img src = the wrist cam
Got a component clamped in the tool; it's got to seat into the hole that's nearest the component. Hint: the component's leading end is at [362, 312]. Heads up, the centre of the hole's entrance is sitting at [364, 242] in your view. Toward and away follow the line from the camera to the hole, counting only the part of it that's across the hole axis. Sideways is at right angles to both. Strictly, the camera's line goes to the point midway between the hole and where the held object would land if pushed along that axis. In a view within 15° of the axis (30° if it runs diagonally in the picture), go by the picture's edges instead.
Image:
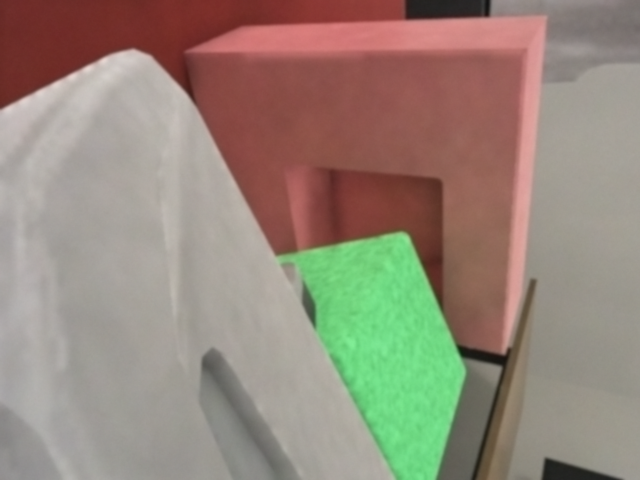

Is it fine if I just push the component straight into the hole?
No. Roll the component 19.4 deg clockwise, as seen from its rear end. Shift the component 13 mm left and 10 mm towards the camera. Then slide it straight in.
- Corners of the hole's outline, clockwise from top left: [283, 163], [442, 178], [443, 319], [305, 291]
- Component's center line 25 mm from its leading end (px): [335, 362]
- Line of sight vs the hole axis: 40.0 deg
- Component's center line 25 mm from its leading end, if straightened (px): [332, 362]
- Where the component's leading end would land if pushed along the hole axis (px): [383, 278]
